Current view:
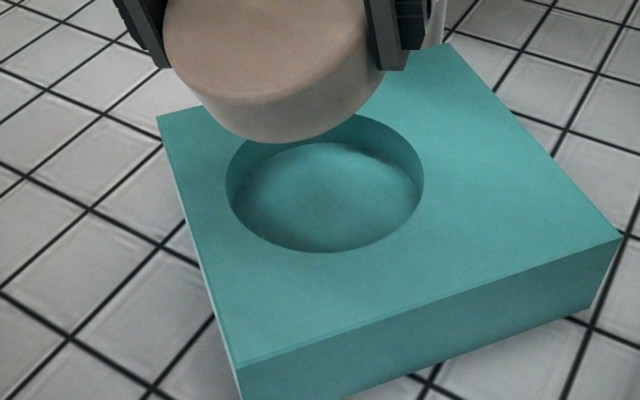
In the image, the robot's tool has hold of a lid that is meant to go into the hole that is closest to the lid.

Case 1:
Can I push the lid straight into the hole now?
Not yet. Swing the lid's back end 15.2° right and 19.1° to the far side, pivoting on its leading end. Shift the lid 7.8 mm right and 15.5 mm to the near side. Then slide it straight in.
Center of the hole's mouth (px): x=324, y=175
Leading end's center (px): x=292, y=52
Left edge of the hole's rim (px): x=225, y=181
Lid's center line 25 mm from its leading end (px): x=264, y=1
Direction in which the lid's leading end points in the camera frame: [0.28, 0.37, 0.88]
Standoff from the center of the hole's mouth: 39.2 mm
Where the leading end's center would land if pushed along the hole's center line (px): x=299, y=145
